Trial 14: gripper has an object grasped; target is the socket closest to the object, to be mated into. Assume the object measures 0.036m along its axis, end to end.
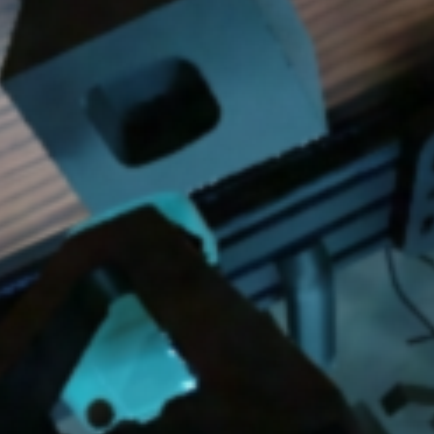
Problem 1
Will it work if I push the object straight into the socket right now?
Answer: No. Shift the object 5 mm toward the camera. Then guide it straight in.
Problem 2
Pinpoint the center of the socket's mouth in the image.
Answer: [153, 111]
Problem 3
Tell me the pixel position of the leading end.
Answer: [143, 234]
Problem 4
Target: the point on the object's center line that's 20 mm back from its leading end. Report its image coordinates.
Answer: [138, 314]
